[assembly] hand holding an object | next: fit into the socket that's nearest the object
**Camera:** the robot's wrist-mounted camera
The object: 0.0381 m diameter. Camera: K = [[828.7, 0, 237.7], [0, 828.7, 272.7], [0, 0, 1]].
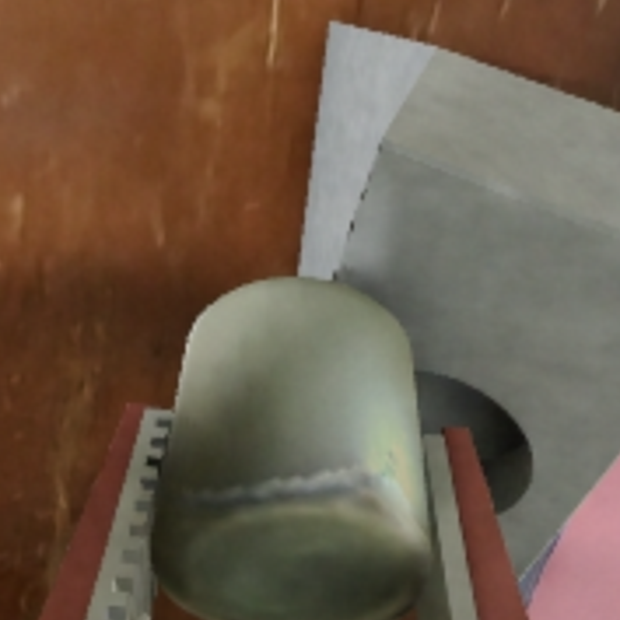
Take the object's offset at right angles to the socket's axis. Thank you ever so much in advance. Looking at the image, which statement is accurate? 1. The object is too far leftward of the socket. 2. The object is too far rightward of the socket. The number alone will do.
1
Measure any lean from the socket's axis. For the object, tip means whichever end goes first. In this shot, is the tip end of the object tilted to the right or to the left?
It's tilted to the left.
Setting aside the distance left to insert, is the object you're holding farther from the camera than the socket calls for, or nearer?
Nearer
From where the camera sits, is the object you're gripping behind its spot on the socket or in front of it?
In front
